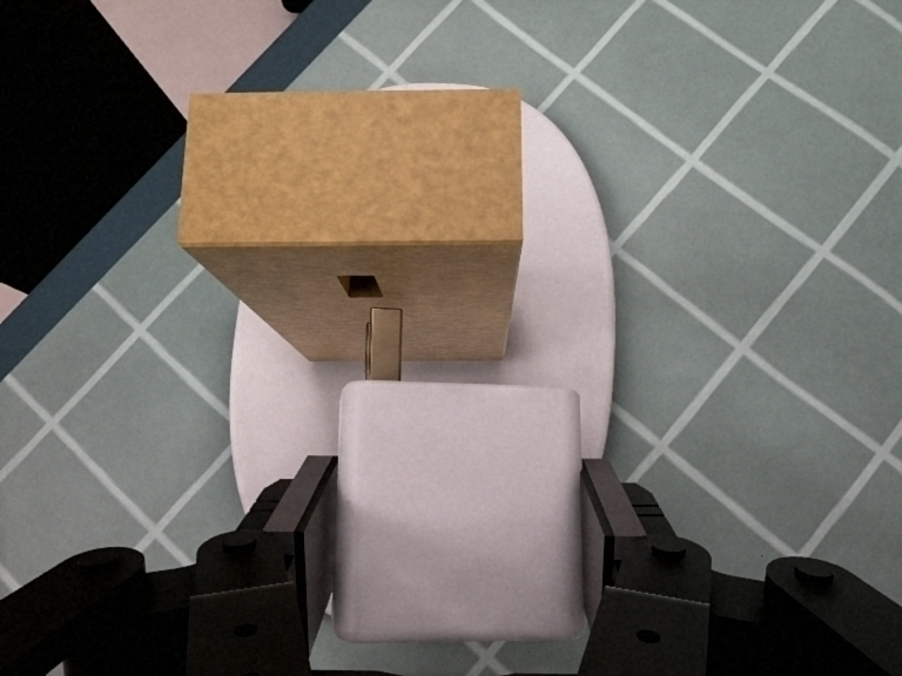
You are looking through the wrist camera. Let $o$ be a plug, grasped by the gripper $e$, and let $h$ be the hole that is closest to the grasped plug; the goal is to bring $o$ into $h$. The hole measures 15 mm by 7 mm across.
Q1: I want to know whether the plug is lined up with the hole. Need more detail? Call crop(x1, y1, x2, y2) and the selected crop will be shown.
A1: crop(150, 210, 490, 550)
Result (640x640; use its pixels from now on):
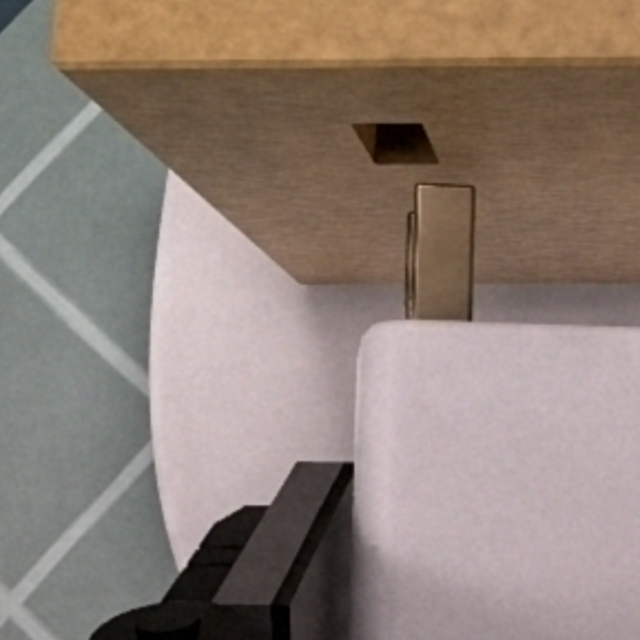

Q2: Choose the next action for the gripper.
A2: Roll the plug 12° anticlockwise, as seen from its rear end. Shift the plug 4.6 mm to the left and 8.5 mm nearer to the camera. Then slide it straight in.

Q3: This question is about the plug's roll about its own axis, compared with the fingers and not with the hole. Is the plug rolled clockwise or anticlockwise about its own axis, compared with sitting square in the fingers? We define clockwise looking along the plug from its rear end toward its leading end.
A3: clockwise

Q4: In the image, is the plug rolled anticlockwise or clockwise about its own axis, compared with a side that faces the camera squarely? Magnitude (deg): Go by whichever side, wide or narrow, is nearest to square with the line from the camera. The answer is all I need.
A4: clockwise, 4°
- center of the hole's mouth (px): (397, 144)
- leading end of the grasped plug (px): (440, 199)
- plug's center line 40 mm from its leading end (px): (429, 578)
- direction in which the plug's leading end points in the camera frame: [0.01, -0.98, 0.22]
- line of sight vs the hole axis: 74°
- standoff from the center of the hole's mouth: 3.5 mm
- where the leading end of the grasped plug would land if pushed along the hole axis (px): (441, 168)
